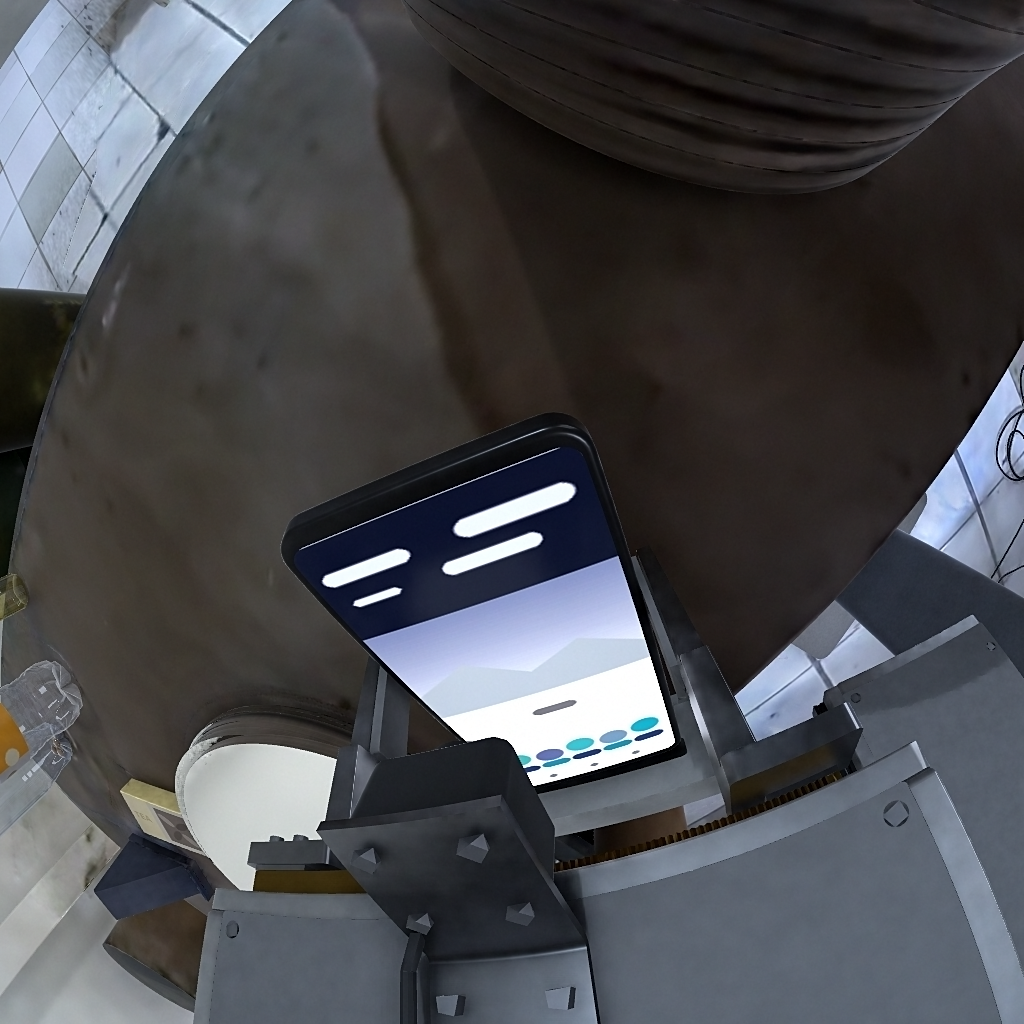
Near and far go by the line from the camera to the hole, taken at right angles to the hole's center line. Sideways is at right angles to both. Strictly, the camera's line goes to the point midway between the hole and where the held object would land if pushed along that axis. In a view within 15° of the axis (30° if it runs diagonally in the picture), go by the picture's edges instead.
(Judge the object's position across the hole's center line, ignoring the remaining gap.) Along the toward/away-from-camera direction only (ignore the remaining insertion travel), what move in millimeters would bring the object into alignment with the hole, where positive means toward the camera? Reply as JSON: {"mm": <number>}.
{"mm": 1.6}
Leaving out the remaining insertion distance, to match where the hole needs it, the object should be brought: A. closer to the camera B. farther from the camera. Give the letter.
A
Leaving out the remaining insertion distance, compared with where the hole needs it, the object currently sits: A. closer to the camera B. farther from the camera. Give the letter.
B
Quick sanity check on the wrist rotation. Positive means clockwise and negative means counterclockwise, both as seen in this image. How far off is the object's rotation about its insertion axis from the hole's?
-2°
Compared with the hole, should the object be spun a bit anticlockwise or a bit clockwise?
clockwise
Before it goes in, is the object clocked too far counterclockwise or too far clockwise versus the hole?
counterclockwise
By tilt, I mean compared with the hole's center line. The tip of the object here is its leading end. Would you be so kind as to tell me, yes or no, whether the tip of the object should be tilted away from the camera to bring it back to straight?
No
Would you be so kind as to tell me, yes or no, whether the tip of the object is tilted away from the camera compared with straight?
Yes
